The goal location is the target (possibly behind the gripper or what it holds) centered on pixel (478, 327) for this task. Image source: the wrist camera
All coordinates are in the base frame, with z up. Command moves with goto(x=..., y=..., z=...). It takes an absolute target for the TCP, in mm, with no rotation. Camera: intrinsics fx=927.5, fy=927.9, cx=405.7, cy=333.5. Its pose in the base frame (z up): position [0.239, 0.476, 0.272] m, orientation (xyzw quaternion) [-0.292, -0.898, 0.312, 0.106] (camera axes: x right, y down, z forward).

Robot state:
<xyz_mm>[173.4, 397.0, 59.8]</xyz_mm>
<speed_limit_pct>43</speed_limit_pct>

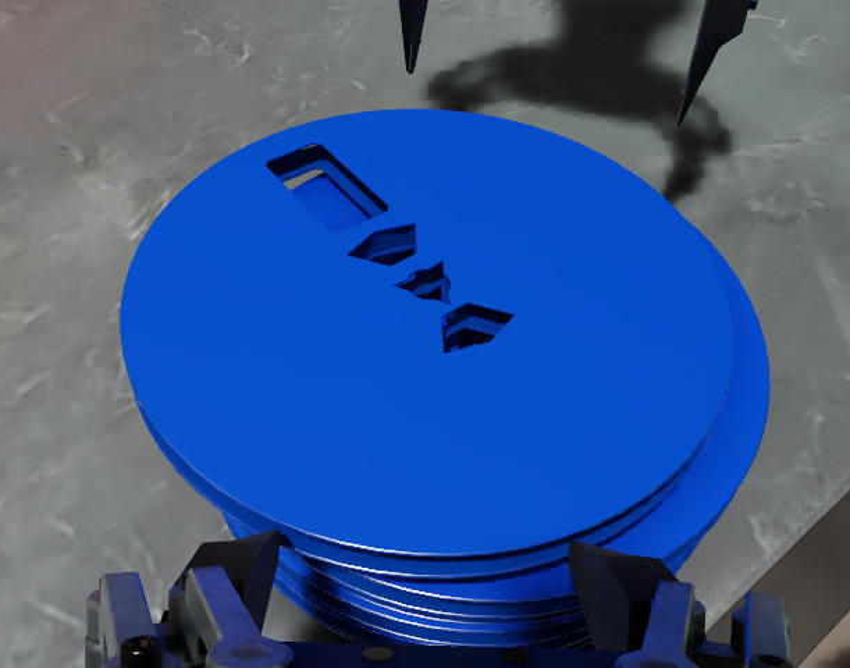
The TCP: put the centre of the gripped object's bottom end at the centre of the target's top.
goto(x=159.9, y=406.3, z=51.1)
